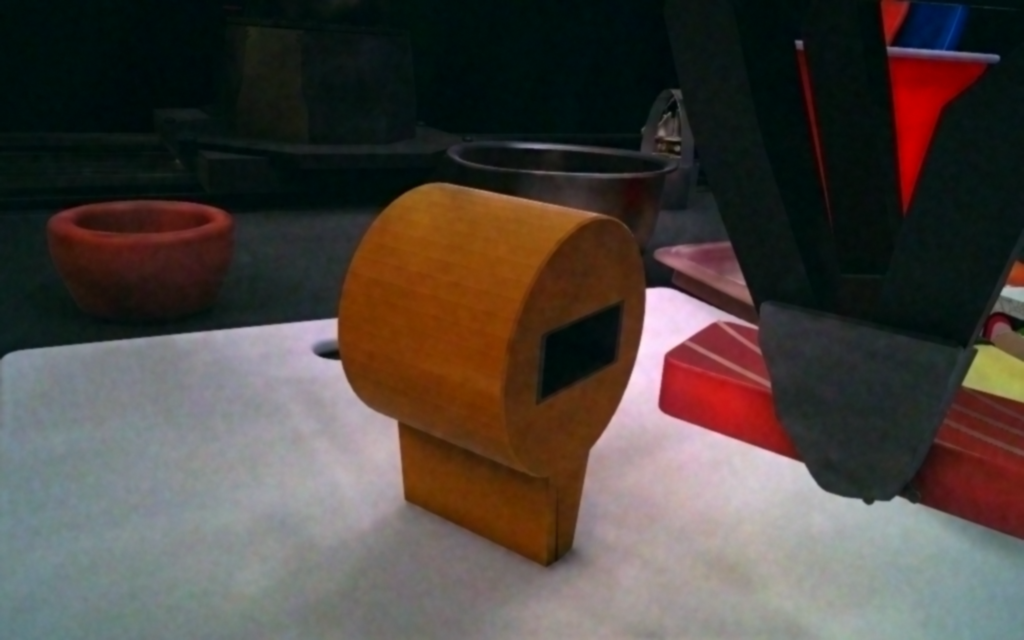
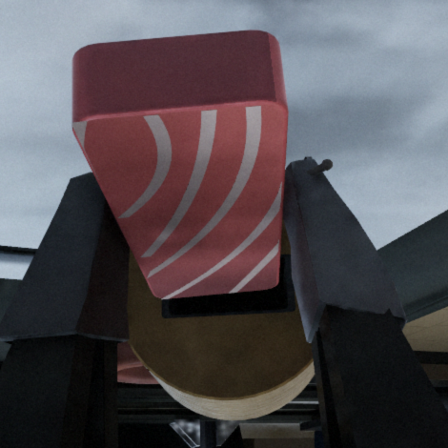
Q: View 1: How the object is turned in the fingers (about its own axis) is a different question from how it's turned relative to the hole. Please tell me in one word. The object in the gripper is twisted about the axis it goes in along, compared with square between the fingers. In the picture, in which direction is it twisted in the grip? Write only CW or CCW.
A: CCW
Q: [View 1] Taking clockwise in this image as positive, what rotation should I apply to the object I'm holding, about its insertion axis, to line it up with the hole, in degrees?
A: +3°
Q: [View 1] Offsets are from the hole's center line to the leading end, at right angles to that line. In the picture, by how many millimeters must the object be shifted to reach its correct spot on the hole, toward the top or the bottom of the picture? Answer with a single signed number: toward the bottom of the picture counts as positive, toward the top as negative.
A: +4 mm
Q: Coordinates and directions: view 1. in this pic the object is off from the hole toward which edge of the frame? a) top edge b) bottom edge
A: a
